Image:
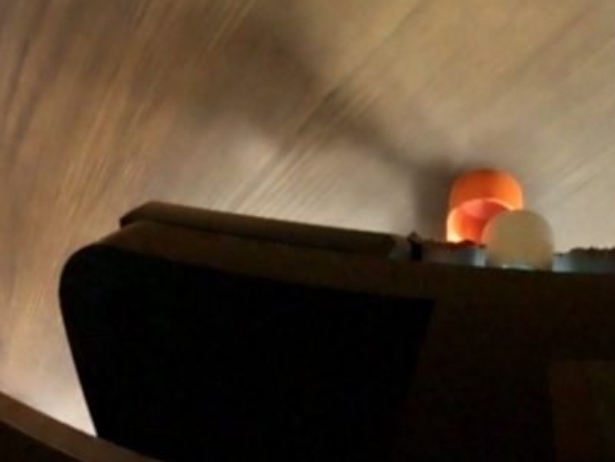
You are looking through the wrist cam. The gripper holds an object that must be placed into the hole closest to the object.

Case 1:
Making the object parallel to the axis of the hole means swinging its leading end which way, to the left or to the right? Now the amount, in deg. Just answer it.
Left, 1.6°
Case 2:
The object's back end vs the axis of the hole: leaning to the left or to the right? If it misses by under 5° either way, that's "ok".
ok
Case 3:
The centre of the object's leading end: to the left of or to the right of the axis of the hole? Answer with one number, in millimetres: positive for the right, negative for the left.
7.7
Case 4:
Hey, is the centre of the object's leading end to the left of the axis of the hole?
No
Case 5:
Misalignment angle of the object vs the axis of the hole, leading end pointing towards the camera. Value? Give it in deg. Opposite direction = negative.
-14.3
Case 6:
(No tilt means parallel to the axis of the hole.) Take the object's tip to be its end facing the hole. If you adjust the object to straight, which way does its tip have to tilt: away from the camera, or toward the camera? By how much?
Toward the camera, 14.3 degrees
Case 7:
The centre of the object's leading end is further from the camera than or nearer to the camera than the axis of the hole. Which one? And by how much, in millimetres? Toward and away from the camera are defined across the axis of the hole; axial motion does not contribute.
Nearer, 8.4 mm
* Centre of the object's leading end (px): [518, 239]
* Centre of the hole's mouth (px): [484, 224]
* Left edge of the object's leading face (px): [481, 238]
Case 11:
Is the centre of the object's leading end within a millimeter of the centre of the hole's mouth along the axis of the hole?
No
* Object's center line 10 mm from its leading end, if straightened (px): [518, 273]
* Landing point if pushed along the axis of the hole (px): [517, 199]
